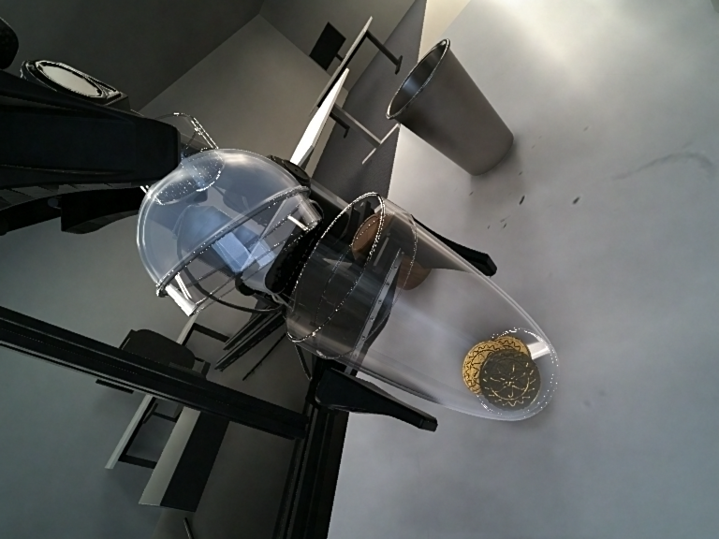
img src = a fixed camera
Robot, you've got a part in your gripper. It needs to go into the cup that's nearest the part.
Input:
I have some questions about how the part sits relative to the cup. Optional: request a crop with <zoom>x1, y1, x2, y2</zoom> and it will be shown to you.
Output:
<zoom>10, 109, 440, 539</zoom>
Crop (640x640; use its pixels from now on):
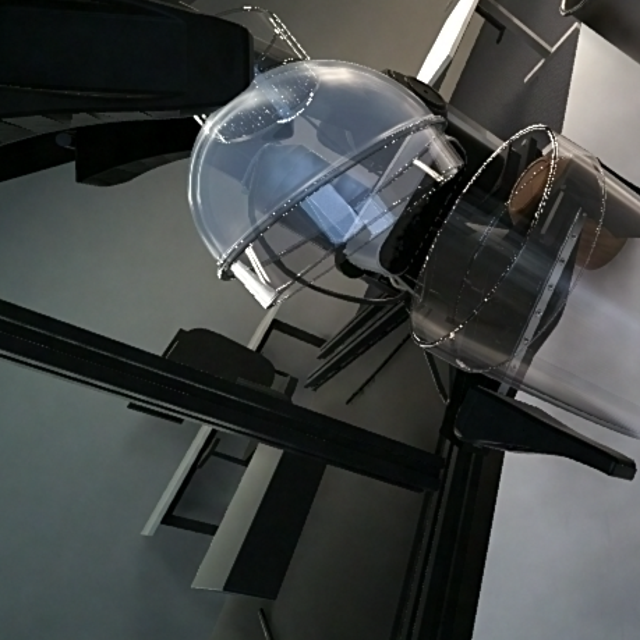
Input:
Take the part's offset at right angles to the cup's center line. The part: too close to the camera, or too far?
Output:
Too far
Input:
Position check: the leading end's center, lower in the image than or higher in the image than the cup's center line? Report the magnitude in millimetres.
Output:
18 mm lower
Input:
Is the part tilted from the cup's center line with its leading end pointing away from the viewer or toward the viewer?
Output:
Toward
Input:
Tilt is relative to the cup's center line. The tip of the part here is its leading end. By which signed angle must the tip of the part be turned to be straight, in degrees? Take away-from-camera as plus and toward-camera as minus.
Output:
+13°
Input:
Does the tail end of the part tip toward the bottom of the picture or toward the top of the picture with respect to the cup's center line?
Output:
Up
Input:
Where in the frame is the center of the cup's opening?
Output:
(475, 229)
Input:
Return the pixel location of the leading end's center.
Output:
(372, 234)
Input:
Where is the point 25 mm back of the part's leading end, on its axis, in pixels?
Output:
(324, 174)
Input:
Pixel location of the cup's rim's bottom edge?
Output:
(414, 335)
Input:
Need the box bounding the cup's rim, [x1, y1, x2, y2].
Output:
[411, 129, 553, 341]
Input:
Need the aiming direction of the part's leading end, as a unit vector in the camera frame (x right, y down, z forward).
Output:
[0.60, 0.79, 0.14]
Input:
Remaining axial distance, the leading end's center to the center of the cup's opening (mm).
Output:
27 mm
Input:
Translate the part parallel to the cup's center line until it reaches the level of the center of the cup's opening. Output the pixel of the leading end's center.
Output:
(440, 270)
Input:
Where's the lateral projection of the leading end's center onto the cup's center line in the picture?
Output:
(405, 188)
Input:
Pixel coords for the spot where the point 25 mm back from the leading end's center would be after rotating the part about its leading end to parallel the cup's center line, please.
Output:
(301, 196)
